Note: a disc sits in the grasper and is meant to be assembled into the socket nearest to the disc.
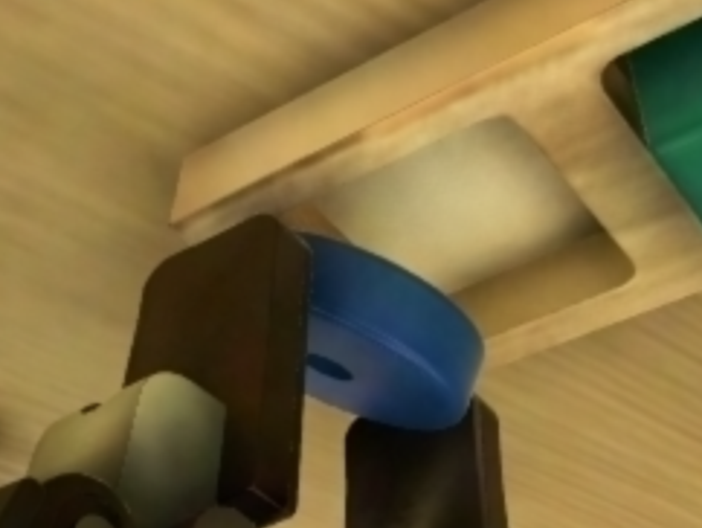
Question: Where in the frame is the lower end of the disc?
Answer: (356, 298)
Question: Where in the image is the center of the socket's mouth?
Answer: (457, 251)
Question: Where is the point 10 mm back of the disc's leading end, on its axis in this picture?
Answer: (327, 365)
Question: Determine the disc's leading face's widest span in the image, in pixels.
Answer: 280
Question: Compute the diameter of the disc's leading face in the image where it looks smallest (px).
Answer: 95
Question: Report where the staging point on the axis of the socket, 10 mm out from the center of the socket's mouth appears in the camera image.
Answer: (460, 308)
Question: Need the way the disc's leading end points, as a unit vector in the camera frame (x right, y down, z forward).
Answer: [0.37, -0.78, 0.50]
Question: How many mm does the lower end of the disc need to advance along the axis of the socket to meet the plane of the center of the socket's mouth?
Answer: 8.9 mm
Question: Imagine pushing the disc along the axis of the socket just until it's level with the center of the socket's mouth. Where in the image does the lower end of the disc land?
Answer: (358, 247)
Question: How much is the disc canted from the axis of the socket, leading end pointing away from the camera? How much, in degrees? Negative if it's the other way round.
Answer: -16
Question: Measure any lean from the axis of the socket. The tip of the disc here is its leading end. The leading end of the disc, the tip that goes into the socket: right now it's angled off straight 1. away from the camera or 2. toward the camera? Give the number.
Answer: 2
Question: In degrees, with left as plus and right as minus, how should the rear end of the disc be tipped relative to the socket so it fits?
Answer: -21°
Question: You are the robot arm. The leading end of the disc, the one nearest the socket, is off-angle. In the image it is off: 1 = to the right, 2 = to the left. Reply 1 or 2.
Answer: 1
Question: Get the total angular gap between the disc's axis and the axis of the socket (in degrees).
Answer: 26
